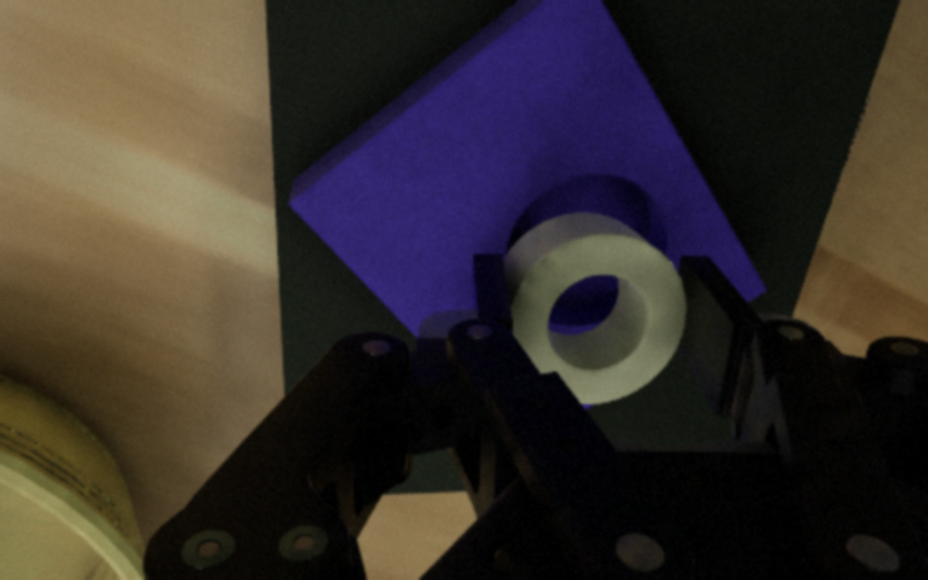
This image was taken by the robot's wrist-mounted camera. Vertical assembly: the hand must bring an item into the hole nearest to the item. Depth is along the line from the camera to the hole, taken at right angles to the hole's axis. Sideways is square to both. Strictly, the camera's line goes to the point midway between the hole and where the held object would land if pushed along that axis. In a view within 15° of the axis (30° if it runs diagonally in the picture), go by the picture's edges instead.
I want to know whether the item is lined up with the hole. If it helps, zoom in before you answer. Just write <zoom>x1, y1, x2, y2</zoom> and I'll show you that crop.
<zoom>320, 120, 650, 450</zoom>
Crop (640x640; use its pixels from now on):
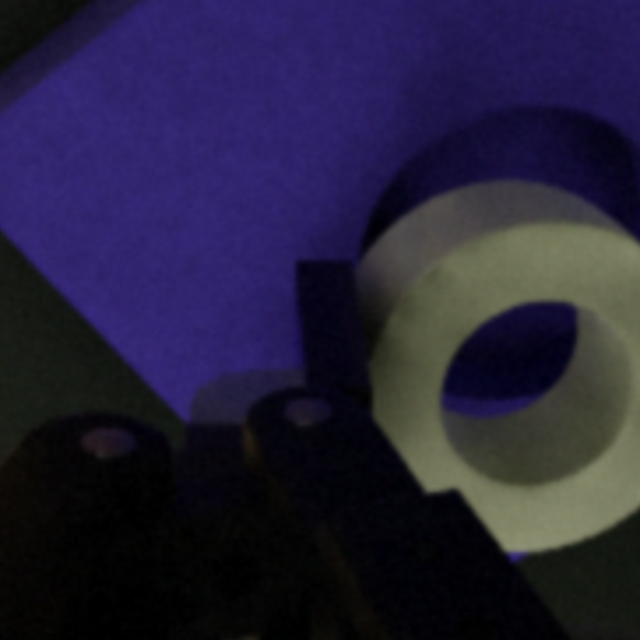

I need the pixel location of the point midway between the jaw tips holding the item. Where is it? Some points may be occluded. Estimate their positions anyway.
[513, 329]

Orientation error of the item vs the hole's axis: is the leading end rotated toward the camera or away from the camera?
away

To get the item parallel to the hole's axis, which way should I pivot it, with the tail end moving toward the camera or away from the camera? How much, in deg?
away, 6 degrees

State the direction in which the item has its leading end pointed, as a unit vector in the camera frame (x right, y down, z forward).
[-0.13, -0.36, 0.92]

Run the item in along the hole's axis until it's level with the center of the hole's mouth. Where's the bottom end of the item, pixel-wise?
[465, 292]

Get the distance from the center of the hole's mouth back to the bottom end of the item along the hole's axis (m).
0.014 m

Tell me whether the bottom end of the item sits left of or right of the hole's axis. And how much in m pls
left, 0.009 m

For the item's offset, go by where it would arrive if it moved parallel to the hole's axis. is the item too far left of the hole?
yes

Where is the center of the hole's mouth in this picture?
[516, 260]

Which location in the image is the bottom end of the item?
[492, 336]

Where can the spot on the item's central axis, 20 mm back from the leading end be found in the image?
[539, 396]
